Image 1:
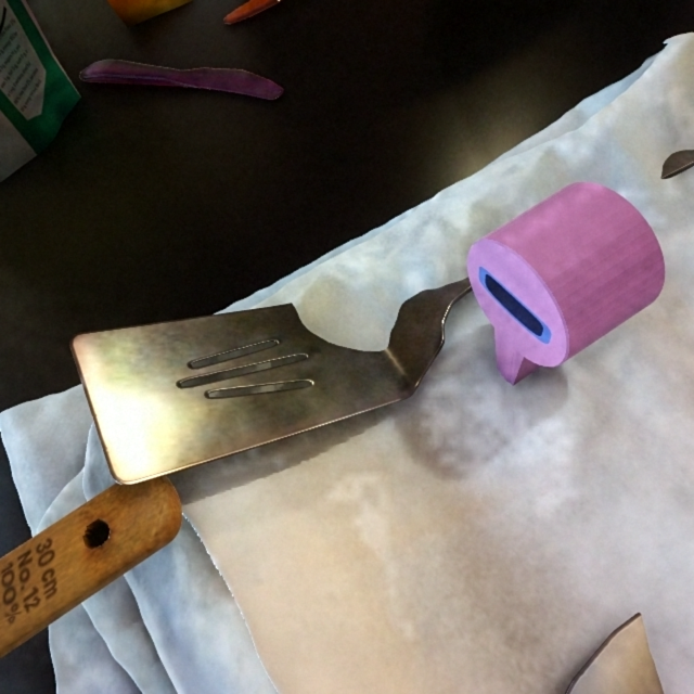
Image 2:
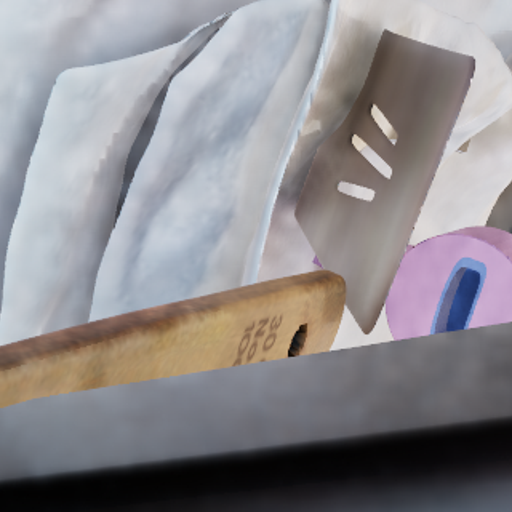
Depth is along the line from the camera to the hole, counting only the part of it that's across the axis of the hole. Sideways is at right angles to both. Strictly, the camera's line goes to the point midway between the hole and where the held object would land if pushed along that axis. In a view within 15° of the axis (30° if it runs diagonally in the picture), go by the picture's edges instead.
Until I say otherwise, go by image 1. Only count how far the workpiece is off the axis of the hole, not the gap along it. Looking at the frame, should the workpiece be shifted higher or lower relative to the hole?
Lower

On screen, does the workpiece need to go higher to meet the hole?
No

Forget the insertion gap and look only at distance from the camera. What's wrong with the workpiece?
Too far from the camera.

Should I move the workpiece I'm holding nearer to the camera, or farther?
I should move it nearer.

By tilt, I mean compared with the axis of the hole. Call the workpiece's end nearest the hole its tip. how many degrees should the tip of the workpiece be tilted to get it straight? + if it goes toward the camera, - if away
-2°
